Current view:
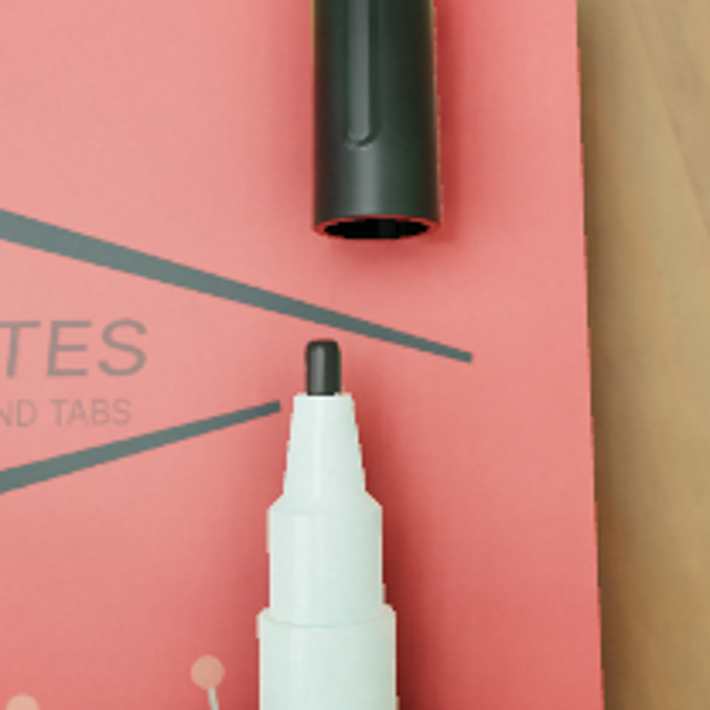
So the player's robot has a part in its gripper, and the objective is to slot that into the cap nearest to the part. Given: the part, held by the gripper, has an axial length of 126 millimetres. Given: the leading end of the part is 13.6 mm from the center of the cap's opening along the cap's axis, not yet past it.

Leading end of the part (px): (322, 339)
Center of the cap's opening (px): (376, 229)
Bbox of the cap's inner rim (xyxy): [324, 218, 429, 239]
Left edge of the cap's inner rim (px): (323, 229)
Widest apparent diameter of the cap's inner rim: 105 px
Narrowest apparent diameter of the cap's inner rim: 21 px
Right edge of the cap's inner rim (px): (429, 228)
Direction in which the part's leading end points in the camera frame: [-0.02, -1.00, 0.03]
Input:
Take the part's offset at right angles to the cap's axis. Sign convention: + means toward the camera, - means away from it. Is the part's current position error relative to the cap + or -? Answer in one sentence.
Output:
The error is +.
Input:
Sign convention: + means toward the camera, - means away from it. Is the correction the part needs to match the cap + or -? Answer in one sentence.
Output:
The correction is -.
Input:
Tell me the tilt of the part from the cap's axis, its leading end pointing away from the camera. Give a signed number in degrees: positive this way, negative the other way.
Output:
-6
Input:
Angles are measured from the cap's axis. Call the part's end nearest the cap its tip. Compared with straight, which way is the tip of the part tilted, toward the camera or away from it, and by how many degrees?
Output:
Toward the camera, 6°
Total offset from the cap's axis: 10.2 mm
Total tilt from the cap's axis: 6°
